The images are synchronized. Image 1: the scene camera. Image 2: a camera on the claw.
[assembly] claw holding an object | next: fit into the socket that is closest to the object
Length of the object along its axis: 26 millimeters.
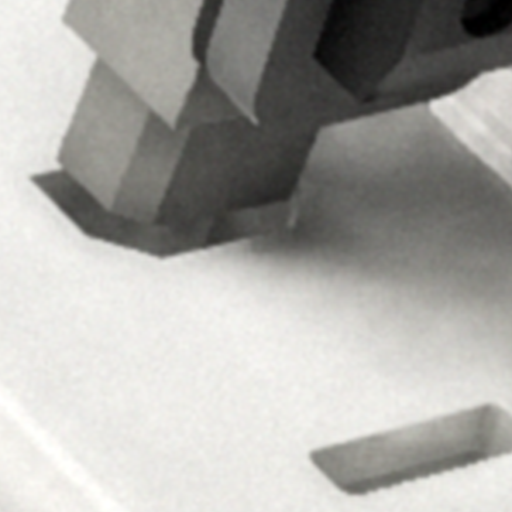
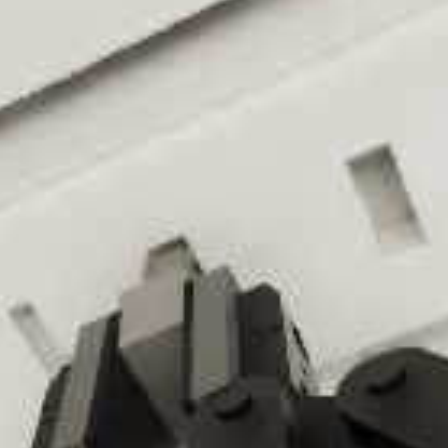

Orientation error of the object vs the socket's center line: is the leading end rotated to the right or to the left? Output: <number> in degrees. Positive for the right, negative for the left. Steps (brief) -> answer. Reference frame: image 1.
Leading end at (183, 177)
10 mm back along its center line: (234, 55)
If it were straight, that would be at (224, 56)
The difference has a component of 8.6 px to the right
At about 15.42 px/mm, that's 8.6 / 15.42 = 0.6 mm
Its back end leans asin(0.6 / 10) = 3° that way, so its leading end points to the left
Answer: -3

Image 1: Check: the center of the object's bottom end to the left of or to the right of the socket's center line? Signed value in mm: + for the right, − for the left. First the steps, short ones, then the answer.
Leading end at (183, 177), socket at (183, 193)
Gap along the axis ≈ 1.2 mm
Pushed straight in, it lands at (179, 191)
Its miss has a component of 4.5 px to the left
Scale that way ≈ 15.25 px/mm
Offset = 4.5 / 15.25 = 0.3 mm
Answer: -0.3

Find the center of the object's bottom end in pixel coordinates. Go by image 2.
(182, 293)

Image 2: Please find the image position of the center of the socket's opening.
(181, 291)

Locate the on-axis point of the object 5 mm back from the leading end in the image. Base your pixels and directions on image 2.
(182, 310)

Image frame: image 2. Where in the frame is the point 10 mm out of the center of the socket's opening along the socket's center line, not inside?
(179, 320)

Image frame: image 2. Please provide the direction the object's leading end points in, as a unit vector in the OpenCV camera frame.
[0.00, -0.61, 0.79]

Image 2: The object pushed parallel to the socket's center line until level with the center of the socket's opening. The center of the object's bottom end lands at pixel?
(182, 290)
